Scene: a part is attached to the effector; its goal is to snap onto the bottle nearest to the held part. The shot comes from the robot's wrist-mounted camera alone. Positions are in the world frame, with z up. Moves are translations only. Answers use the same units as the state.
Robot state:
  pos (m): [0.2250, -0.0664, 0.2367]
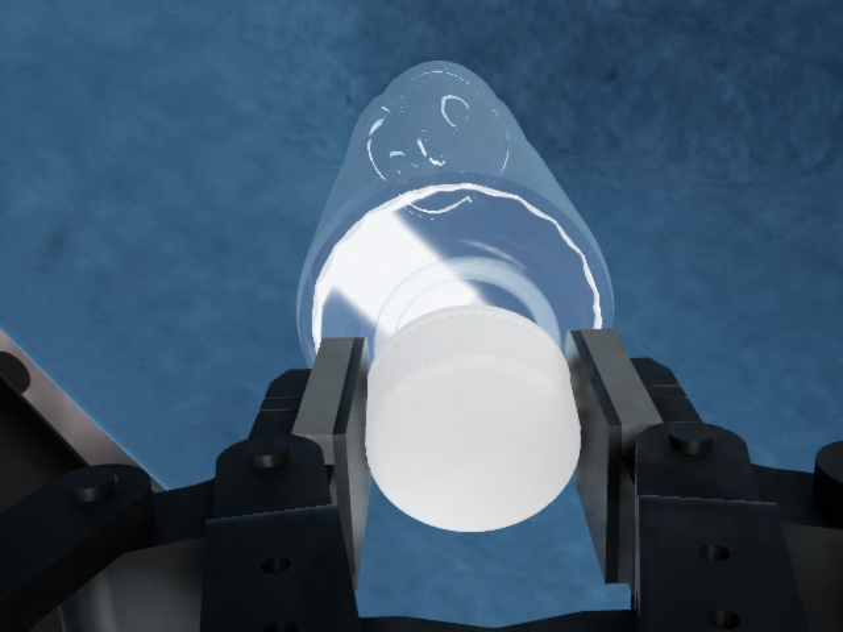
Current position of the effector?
[0.2250, -0.0664, 0.2367]
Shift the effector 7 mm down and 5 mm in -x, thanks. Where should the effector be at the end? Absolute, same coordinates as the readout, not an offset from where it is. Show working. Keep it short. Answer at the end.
Now at [0.2250, -0.0664, 0.2367]
Move by [-0.0050, 0.0000, -0.0070]
x: 0.2250 - 0.0050 = 0.2200
y: -0.0664 + 0.0000 = -0.0664
z: 0.2367 - 0.0070 = 0.2297
So: [0.2200, -0.0664, 0.2297]
